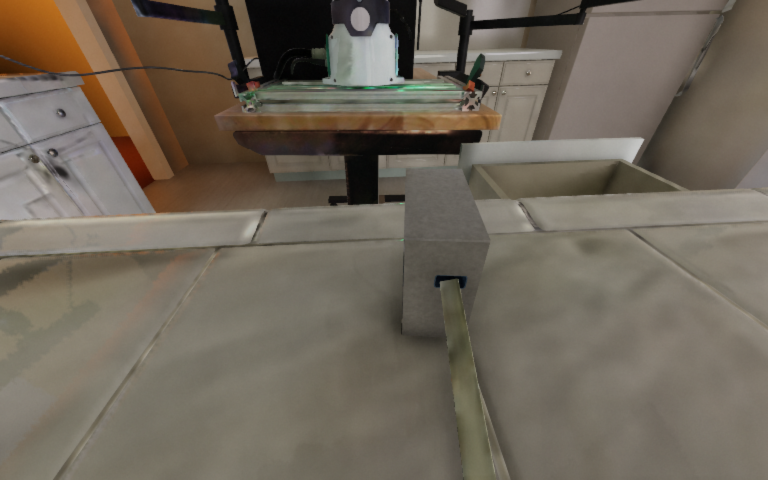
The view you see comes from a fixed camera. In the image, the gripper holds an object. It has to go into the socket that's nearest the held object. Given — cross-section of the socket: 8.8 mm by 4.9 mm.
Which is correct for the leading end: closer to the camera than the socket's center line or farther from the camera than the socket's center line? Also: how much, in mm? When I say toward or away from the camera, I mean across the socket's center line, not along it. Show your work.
Leading end at [449, 281], socket at [450, 281]
Gap along the axis ≈ 3.3 mm
Pushed straight in, it lands at [447, 273]
Its miss has a component of 9.1 px closer to the camera
Scale that way ≈ 2.44 px/mm
Offset = 9.1 / 2.44 = 3.7 mm
Answer: 3.7 mm closer

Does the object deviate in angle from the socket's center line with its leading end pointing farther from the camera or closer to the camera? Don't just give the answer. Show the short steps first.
Leading end at [449, 281]
30 mm back along its center line: [467, 399]
If it were straight, that would be at [467, 394]
The difference has a component of 5.9 px farther from the camera
At about 2.39 px/mm, that's 5.9 / 2.39 = 2.5 mm
Its back end leans asin(2.5 / 30) = 5° that way, so its leading end points closer to the camera
Answer: closer

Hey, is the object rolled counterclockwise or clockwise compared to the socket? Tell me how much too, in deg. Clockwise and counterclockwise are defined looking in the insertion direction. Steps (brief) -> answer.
Across its leading end, its midline runs from [439, 283] to [458, 279]
Matched to the socket, that would run from [439, 281] to [458, 281]
So it's rolled about 18° counterclockwise
Answer: 18° counterclockwise

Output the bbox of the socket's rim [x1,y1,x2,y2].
[434, 275, 466, 288]

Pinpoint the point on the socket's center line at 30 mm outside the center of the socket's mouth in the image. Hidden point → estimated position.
[467, 385]

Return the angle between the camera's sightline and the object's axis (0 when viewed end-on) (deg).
51

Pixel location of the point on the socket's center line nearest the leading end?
[451, 290]
